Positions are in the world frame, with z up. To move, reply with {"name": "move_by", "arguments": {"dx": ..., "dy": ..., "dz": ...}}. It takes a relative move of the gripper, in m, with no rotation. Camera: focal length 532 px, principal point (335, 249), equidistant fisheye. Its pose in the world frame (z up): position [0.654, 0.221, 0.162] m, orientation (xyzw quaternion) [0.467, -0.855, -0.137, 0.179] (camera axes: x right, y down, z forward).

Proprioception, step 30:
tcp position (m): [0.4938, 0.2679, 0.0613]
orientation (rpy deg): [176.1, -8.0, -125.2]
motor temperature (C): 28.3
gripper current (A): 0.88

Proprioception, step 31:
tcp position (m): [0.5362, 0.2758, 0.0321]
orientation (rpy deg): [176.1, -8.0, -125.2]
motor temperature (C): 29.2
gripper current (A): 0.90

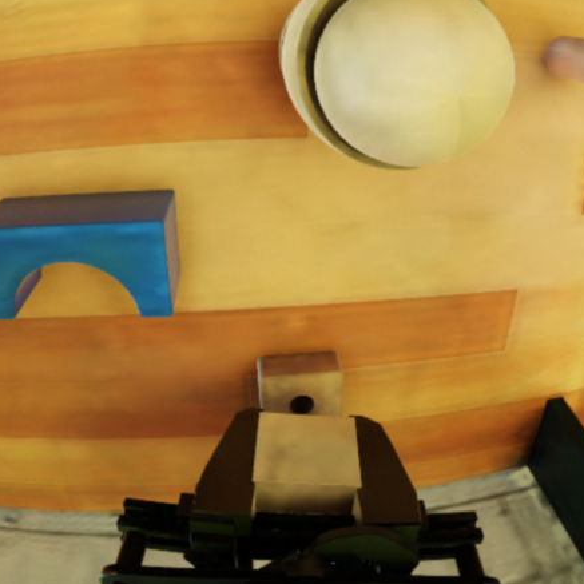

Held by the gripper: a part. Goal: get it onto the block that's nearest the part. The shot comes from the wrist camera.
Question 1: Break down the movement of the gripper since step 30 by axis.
[0.0424, 0.0079, -0.0292]

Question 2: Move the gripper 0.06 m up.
{"name": "move_by", "arguments": {"dx": 0.0000, "dy": 0.0000, "dz": 0.0600}}

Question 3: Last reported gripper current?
0.90 A
